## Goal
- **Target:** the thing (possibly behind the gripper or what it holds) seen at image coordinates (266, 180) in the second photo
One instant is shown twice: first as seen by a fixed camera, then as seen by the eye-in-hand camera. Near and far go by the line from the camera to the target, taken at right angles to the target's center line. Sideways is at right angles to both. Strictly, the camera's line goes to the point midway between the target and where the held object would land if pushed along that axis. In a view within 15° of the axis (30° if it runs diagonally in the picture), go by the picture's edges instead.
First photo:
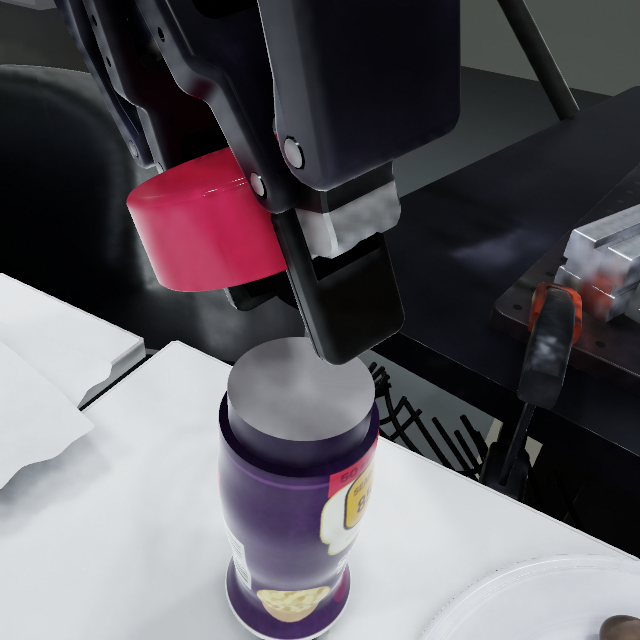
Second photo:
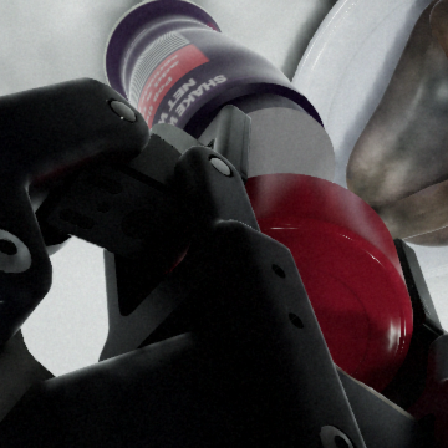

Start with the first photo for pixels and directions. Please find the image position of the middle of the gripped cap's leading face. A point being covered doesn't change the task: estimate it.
(257,243)
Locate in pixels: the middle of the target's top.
(301,383)
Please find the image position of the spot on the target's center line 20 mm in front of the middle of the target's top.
(305,329)
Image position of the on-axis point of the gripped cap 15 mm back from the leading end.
(237,184)
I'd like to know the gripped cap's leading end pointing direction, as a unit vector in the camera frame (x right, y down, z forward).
[0.27, 0.86, 0.43]
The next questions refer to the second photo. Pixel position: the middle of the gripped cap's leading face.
(283,279)
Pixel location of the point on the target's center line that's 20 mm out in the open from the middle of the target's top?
(296,215)
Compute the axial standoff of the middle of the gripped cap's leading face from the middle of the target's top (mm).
43
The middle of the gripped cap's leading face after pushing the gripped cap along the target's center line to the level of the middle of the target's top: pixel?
(220,189)
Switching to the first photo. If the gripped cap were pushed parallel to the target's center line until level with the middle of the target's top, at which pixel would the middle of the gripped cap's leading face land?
(257,373)
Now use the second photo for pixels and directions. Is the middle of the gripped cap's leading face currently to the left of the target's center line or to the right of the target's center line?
left
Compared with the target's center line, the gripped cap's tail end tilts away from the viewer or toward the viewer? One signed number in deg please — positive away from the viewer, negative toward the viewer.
-16.2
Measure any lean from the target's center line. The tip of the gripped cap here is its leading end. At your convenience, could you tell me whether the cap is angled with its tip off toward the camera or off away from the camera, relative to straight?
Away
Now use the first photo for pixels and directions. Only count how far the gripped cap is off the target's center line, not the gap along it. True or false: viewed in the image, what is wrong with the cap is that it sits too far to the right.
False
